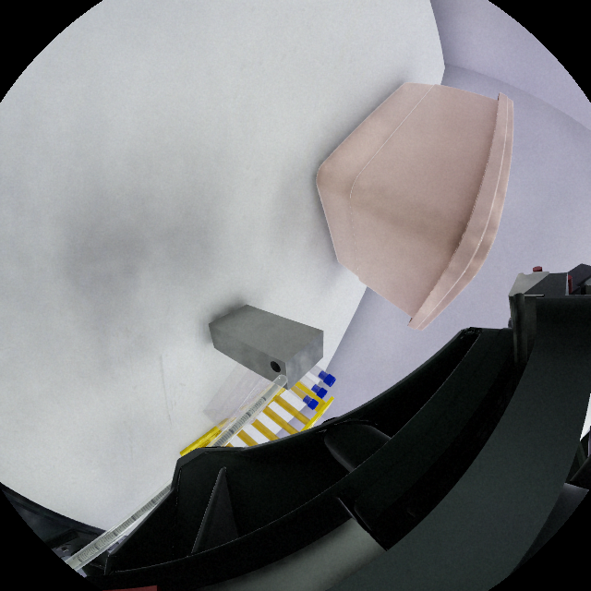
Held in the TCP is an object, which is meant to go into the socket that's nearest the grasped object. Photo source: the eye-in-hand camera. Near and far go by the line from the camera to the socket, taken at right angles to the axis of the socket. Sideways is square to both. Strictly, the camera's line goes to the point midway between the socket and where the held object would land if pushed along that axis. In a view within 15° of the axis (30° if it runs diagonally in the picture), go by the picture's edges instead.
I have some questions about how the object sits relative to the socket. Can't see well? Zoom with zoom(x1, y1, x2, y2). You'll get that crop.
zoom(220, 340, 320, 440)
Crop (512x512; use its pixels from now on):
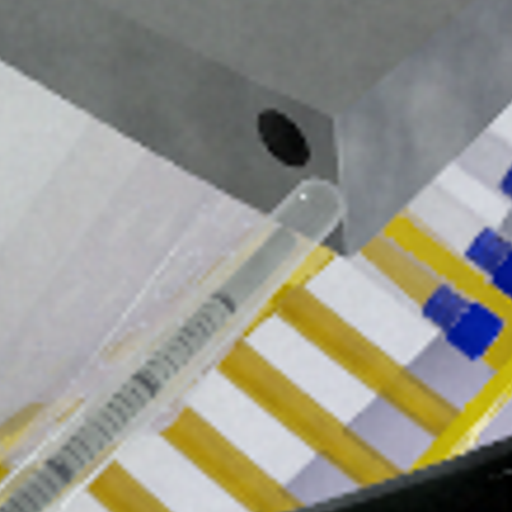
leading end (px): [329, 192]
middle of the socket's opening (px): [282, 139]
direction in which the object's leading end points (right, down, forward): [0.54, -0.39, 0.75]
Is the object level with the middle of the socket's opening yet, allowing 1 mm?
no
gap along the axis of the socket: 4.6 mm
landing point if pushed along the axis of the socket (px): [354, 169]
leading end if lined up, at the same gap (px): [257, 159]
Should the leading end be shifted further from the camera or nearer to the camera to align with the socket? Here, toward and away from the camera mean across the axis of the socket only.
further
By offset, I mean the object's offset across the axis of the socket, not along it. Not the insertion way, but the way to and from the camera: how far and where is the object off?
7.4 mm too close to the camera
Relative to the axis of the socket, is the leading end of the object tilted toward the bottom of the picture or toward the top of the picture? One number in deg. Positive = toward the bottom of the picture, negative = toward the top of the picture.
-5
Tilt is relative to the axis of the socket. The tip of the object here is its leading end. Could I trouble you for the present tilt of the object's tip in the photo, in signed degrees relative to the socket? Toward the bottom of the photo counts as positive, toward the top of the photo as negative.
-5°
